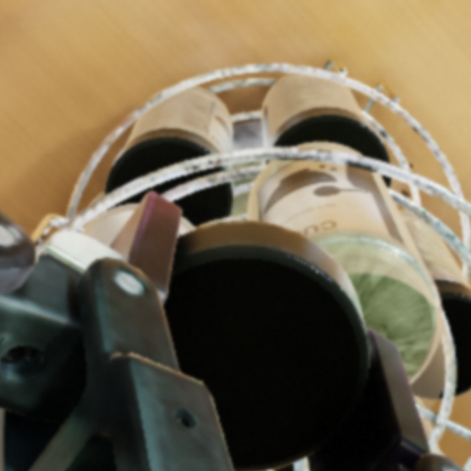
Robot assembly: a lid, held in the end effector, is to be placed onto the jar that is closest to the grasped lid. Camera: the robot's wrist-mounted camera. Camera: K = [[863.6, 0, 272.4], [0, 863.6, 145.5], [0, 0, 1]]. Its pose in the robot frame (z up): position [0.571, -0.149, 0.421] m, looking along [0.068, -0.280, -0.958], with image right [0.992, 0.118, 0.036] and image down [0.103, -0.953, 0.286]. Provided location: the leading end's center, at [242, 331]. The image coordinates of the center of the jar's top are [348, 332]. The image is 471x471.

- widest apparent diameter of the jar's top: 170 px
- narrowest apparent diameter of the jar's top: 150 px
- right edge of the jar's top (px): [433, 321]
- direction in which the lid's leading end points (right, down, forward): [-0.02, -0.29, 0.96]
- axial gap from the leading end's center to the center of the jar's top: 22.3 mm
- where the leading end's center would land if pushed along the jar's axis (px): [242, 280]
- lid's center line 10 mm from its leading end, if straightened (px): [243, 359]
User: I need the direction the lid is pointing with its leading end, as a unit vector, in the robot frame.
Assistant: [0.02, 0.00, -1.00]
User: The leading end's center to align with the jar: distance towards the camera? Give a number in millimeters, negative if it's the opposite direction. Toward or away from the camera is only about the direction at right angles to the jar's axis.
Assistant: -15.7
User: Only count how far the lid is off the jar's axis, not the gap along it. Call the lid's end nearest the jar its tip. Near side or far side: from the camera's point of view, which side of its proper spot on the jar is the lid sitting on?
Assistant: Near side
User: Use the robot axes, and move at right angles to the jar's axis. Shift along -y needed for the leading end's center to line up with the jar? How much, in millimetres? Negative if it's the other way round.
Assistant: 10.1
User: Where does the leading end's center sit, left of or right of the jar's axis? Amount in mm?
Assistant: left, 21.2 mm
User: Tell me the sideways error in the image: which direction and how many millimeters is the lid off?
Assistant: Left, 21.2 mm
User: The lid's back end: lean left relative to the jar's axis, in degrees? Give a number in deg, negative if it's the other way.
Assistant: 1
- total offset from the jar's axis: 26.4 mm
